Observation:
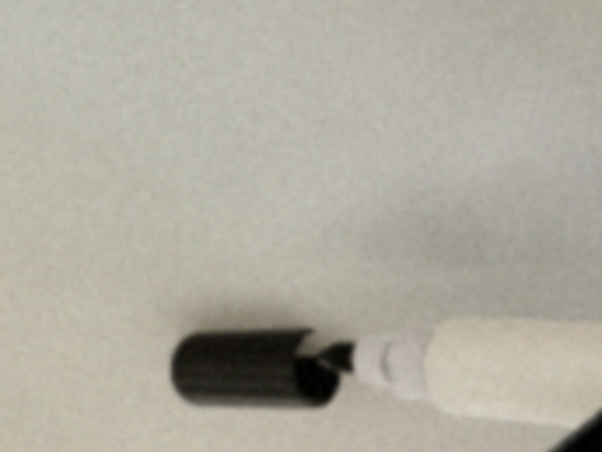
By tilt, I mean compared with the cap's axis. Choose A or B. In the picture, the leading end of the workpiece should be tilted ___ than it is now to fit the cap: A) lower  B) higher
A

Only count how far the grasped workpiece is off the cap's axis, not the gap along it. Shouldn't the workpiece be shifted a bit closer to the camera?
No

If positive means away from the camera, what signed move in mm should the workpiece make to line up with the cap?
+12 mm

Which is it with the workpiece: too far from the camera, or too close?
Too close to the camera, 12 mm.

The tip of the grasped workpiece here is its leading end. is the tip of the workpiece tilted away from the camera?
yes

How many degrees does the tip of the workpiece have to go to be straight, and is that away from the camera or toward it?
4°, toward the camera

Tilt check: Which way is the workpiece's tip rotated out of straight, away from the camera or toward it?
The tip is rotated 4° away from the camera.

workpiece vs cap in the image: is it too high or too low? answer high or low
high

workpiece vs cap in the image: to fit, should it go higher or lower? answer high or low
low

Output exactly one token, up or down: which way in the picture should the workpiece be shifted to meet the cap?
down
